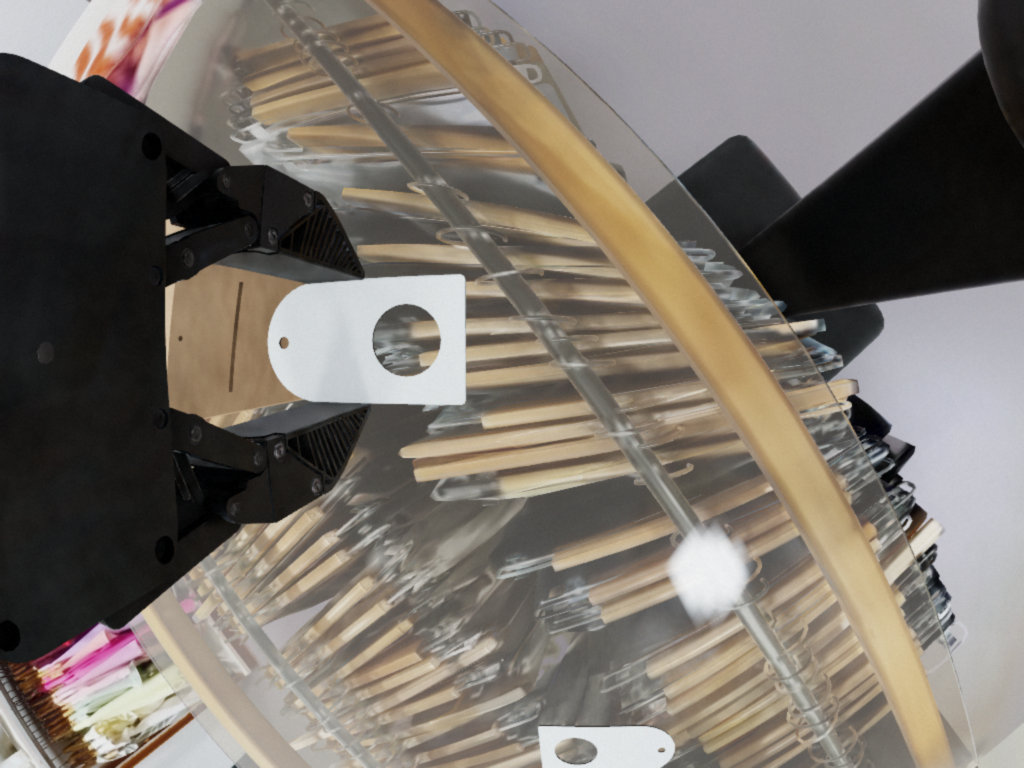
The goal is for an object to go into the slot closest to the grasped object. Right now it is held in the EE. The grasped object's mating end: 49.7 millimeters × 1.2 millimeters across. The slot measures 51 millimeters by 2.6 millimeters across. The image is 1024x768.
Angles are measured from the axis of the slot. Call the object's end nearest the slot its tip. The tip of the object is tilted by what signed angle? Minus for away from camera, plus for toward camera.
+5°
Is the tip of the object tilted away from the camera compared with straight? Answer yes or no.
no
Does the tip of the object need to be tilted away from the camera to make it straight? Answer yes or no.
yes
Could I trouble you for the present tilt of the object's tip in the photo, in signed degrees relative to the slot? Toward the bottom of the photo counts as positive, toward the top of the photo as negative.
+10°
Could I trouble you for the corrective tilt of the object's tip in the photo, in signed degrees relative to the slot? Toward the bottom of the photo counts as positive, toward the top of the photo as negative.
-10°
